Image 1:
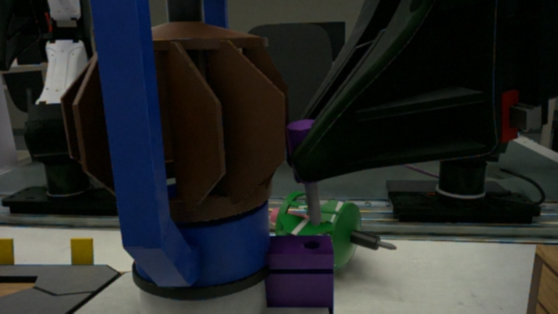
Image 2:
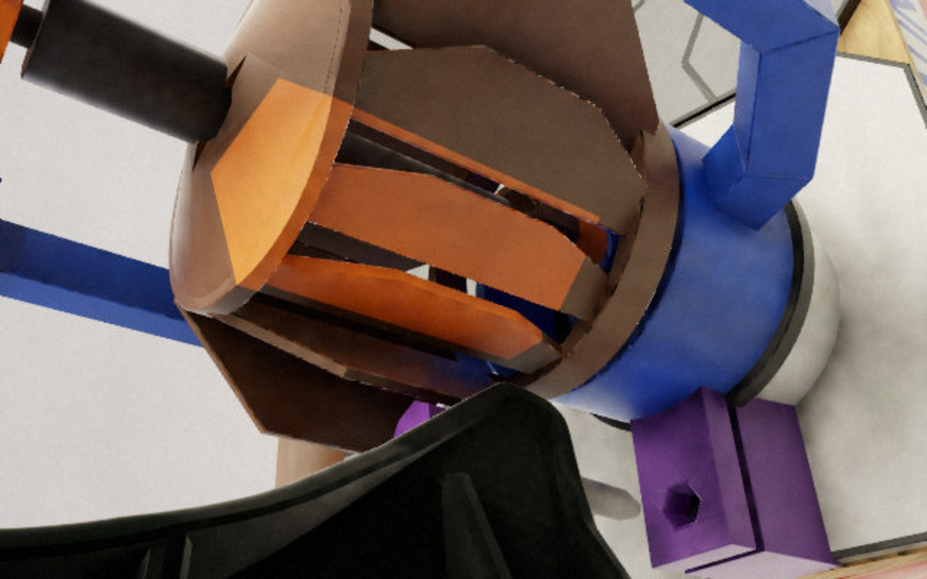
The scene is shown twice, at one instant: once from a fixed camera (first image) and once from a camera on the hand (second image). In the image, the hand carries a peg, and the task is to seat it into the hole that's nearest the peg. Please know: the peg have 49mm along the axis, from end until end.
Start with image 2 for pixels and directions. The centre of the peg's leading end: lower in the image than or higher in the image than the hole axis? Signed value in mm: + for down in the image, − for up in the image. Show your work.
Leading end at (636, 510), hole at (680, 505)
Gap along the axis ≈ 11.1 mm
Pushed straight in, it lands at (676, 518)
Its miss has a component of 14.0 px down in the image
Scale that way ≈ 5.22 px/mm
Offset = 14.0 / 5.22 = 2.7 mm
Final answer: 2.7

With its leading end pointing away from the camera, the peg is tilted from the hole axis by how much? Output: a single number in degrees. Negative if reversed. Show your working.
If it were straight, the peg would be seen about 44° from end-on
It's seen about 52° from end-on
Its rear end leans 52 - 44 = 8° away from the camera, so its leading end points towards the camera
Final answer: -8

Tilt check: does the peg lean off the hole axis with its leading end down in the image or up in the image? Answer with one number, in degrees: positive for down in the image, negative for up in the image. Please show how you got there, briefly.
Leading end at (636, 510)
10 mm back along its center line: (594, 497)
If it were straight, that would be at (598, 501)
The difference has a component of 3.5 px up in the image
At about 5.55 px/mm, that's 3.5 / 5.55 = 0.6 mm
Its rear end leans asin(0.6 / 10) = 3° that way, so its leading end points down in the image
Final answer: 3
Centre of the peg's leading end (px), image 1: (316, 224)
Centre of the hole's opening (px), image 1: (311, 244)
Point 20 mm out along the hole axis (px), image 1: (311, 205)
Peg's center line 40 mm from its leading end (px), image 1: (305, 144)
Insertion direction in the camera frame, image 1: [0.02, 0.97, 0.26]
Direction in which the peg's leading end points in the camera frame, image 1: [0.14, 0.93, 0.34]
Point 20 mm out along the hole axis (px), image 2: (607, 488)
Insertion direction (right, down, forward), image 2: [0.80, 0.28, 0.53]
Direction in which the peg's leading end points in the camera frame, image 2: [0.85, 0.33, 0.40]
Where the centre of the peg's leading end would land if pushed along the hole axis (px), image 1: (316, 245)

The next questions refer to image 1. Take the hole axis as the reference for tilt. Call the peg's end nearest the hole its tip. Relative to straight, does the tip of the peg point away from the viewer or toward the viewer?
away
